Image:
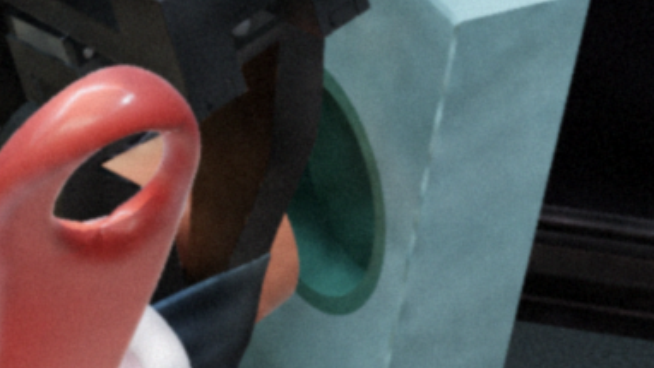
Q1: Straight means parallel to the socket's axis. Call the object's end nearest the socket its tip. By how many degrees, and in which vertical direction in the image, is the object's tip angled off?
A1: 14° up
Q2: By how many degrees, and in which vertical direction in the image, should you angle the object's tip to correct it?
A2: 14° down
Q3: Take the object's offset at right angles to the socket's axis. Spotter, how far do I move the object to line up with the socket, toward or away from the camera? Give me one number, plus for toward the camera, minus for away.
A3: +6.3 mm
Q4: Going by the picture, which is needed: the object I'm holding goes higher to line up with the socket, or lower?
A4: higher
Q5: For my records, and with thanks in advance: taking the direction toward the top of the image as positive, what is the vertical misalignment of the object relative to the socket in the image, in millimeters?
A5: -1.6 mm
